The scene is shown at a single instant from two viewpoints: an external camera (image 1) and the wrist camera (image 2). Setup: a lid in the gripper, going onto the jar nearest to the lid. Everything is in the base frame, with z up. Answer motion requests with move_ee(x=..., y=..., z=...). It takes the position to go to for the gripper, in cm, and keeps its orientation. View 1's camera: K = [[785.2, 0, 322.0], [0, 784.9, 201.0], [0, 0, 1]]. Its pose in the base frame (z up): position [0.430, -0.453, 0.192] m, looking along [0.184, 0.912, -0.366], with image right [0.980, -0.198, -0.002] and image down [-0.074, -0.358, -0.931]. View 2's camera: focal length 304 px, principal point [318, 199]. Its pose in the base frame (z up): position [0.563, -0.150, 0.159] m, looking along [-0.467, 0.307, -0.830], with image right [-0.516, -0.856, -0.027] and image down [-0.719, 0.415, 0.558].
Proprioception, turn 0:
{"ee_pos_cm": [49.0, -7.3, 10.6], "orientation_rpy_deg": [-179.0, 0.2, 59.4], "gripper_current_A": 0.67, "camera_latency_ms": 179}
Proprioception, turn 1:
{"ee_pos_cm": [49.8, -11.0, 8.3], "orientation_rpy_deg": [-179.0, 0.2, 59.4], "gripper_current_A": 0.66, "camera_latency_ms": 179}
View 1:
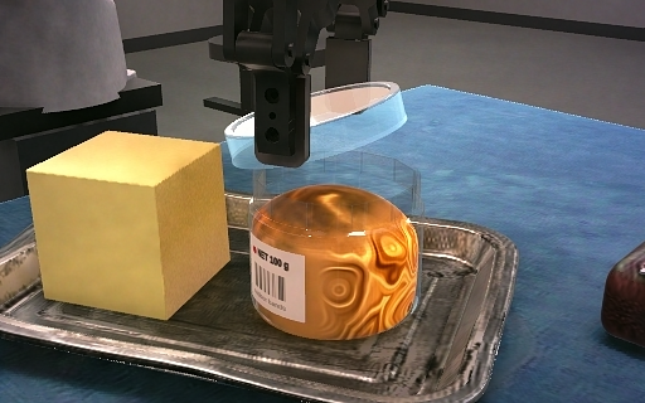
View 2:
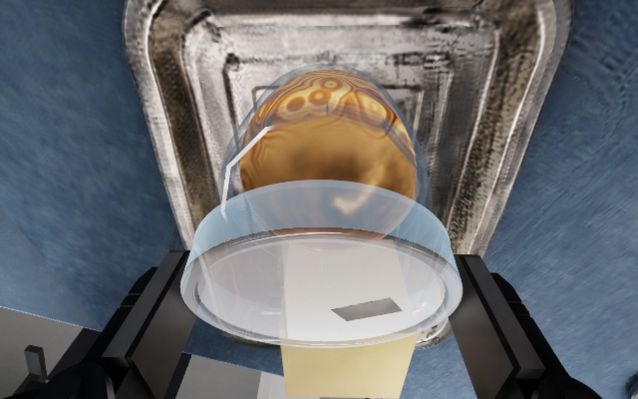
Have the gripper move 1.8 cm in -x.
move_ee(x=48.0, y=-11.0, z=8.3)
